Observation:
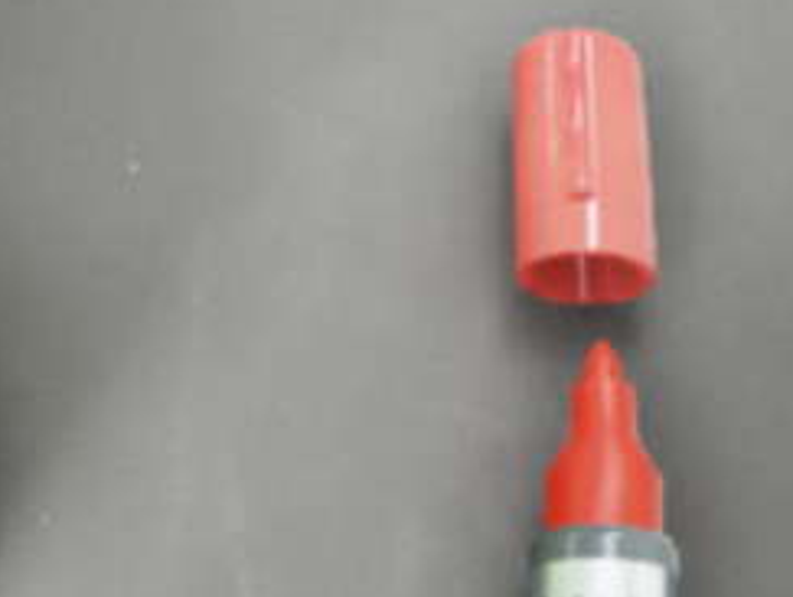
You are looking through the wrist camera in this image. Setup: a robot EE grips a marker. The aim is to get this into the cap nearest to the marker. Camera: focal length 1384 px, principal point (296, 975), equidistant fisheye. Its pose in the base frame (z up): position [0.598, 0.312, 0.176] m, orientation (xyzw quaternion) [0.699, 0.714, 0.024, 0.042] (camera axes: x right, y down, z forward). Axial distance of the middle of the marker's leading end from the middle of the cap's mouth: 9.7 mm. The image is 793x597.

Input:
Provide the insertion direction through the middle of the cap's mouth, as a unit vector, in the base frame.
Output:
[-1.00, 0.00, 0.00]
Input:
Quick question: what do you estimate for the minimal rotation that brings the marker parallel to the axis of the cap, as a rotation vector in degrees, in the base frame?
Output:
[0, 1, 1]
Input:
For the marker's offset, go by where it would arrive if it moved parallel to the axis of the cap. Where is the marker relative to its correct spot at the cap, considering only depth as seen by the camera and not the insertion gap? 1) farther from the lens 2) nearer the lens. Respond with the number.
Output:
2
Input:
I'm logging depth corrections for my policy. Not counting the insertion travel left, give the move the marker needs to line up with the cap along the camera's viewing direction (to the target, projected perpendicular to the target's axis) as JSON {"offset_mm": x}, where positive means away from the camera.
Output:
{"offset_mm": 2.5}
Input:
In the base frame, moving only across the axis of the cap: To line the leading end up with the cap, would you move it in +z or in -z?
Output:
-z
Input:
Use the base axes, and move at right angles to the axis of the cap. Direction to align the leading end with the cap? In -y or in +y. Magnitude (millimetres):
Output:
1.3 mm -y
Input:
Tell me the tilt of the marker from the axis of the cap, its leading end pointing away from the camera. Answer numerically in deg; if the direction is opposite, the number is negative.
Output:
1
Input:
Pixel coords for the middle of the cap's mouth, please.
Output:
(585, 279)
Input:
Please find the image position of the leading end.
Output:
(601, 341)
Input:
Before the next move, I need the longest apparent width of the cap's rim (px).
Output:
118
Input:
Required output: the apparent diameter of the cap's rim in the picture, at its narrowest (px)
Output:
46
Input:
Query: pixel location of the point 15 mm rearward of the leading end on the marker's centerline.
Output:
(603, 453)
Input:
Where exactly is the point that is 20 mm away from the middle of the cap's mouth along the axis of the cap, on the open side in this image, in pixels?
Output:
(589, 423)
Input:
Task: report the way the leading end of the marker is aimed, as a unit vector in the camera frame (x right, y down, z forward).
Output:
[0.03, -1.00, -0.07]
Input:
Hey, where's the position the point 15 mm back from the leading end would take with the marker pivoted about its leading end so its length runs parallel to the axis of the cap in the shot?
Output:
(604, 454)
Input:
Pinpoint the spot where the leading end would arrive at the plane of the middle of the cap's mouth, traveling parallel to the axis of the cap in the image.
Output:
(599, 271)
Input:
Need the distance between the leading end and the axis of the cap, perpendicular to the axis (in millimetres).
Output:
3.1
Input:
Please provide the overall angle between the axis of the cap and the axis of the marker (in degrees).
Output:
1
